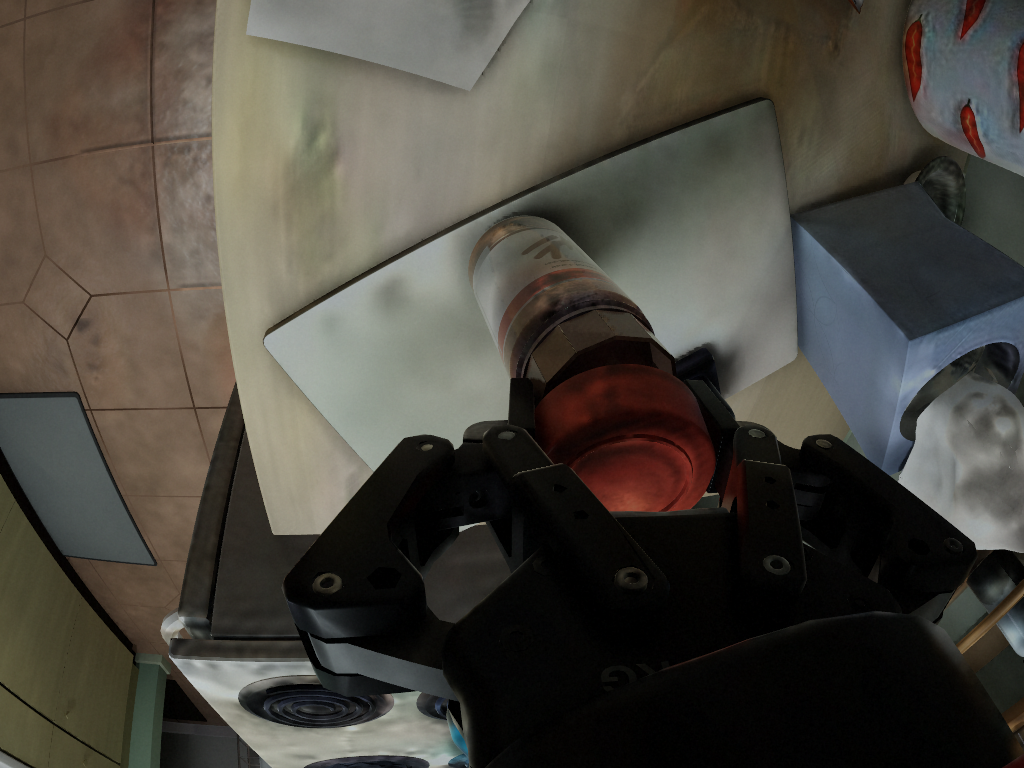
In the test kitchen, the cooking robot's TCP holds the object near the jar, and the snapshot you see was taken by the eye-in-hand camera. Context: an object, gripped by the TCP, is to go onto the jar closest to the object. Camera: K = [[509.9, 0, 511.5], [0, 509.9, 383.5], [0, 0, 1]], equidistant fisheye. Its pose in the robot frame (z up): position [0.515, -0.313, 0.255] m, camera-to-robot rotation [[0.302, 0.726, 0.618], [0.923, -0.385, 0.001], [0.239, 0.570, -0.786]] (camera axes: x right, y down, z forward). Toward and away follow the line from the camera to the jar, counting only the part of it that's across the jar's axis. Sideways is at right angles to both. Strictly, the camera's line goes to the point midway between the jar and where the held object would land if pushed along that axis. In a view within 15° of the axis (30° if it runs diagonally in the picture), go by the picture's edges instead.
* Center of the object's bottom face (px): [614, 437]
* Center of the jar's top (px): [611, 401]
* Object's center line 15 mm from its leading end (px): [622, 472]
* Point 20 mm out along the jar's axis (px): [637, 442]
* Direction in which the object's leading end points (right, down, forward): [0.00, -0.60, 0.80]
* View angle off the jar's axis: 45°
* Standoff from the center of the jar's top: 1.01 cm
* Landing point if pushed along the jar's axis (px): [602, 416]
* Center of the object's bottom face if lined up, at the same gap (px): [623, 421]

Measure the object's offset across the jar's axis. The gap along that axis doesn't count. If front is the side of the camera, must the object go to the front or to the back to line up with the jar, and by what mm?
To the front, 3.8 mm.

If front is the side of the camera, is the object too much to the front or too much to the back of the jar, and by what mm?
Too much to the back, 3.8 mm.

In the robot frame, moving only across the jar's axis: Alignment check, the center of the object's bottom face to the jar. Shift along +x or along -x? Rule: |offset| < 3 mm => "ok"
-x

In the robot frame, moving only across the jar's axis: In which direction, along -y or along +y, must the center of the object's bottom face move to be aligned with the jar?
+y

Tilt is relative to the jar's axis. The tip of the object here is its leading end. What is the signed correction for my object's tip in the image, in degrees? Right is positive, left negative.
-12°

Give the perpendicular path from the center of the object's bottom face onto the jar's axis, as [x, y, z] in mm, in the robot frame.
[-4.8, 3.9, 0.0]

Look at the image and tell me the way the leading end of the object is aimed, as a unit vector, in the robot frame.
[0.06, 0.23, -0.97]
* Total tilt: 14°
